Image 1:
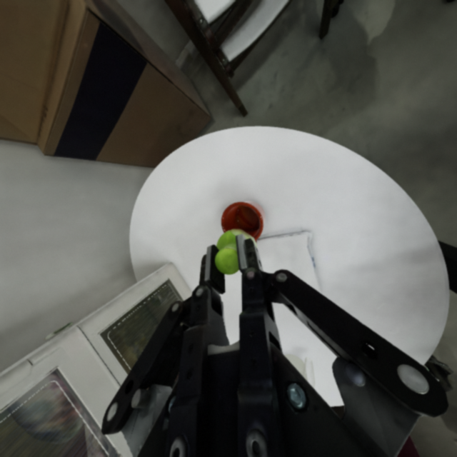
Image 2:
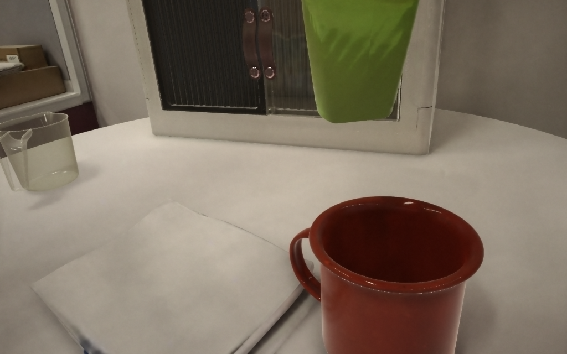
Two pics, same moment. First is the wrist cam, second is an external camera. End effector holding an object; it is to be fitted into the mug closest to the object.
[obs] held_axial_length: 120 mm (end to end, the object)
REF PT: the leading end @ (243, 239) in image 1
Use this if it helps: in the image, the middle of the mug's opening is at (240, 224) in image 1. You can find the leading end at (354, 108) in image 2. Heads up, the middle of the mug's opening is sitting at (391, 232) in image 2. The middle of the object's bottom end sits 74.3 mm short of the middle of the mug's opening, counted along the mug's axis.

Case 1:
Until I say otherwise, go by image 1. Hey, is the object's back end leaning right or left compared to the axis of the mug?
Right
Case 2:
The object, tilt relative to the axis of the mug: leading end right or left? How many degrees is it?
9° left
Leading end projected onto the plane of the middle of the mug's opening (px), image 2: (352, 248)
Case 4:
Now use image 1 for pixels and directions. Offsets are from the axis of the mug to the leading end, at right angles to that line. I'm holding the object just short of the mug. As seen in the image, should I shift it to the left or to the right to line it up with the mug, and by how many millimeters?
To the left, 26.8 mm
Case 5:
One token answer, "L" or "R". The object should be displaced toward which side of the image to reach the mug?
L
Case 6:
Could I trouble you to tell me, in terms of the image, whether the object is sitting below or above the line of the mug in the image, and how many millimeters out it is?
Below, 2.5 mm
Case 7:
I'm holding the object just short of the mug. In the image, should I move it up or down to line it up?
up
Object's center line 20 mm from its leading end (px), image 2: (356, 65)
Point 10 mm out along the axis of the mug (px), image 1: (239, 225)
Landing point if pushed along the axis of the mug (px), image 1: (253, 226)
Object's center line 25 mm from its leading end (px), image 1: (241, 241)
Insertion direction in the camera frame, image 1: [0.36, -0.27, 0.89]
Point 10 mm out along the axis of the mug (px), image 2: (392, 216)
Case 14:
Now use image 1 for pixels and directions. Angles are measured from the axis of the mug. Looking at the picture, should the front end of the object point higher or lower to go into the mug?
higher
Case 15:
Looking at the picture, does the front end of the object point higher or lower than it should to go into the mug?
lower
